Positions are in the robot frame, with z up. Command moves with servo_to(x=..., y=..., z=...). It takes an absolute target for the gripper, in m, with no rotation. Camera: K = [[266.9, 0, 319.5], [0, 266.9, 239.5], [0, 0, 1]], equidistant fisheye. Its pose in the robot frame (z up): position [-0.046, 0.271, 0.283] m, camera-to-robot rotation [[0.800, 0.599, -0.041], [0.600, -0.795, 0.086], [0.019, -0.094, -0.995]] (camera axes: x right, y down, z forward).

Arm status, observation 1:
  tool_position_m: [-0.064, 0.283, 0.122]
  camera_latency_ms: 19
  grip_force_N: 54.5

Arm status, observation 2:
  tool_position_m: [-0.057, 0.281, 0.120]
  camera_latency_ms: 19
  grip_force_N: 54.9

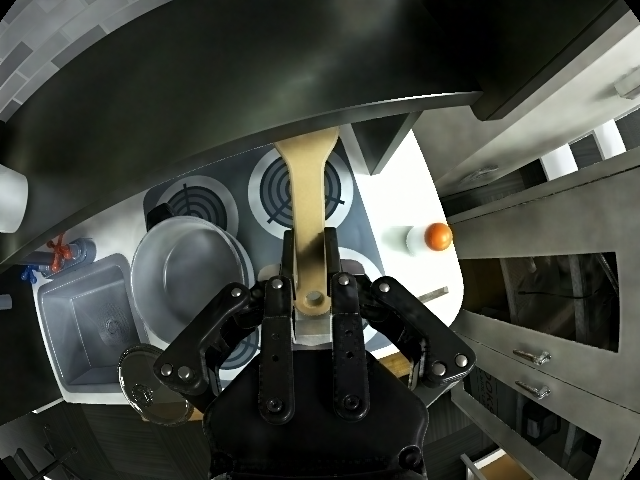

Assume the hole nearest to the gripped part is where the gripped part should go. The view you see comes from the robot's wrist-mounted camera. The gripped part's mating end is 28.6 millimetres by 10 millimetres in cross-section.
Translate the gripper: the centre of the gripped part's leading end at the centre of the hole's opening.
servo_to(x=-0.055, y=0.281, z=0.116)
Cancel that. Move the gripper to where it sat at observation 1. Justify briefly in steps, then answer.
Now at [-0.057, 0.281, 0.120]
Move by [-0.007, 0.002, 0.002]
x: -0.057 - 0.007 = -0.064
y: 0.281 + 0.002 = 0.283
z: 0.120 + 0.002 = 0.122
Final answer: servo_to(x=-0.064, y=0.283, z=0.122)
